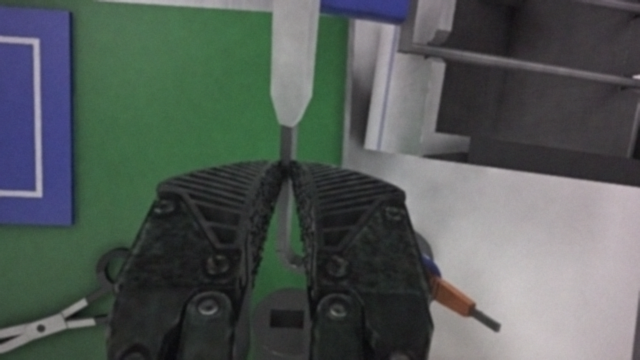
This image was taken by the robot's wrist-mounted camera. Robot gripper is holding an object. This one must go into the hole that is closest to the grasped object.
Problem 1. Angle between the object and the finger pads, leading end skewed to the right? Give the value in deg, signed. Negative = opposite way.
-2

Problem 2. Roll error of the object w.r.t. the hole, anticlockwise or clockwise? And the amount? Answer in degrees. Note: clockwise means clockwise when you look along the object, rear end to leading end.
25 degrees clockwise

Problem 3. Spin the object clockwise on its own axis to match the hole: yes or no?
no

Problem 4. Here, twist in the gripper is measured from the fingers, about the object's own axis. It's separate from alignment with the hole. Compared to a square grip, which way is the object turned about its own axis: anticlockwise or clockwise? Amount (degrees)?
25 degrees clockwise

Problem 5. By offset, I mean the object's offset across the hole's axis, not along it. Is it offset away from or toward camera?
Away

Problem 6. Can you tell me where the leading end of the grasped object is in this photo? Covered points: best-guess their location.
(296, 266)

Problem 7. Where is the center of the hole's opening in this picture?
(292, 318)

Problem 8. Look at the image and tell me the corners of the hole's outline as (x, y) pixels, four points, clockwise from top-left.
(270, 309), (314, 310), (314, 329), (268, 327)

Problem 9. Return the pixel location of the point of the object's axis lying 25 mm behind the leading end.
(299, 224)

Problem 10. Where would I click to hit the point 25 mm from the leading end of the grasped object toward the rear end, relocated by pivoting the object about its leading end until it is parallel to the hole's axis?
(300, 224)

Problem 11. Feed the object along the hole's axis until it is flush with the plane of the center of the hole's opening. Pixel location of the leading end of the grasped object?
(292, 312)
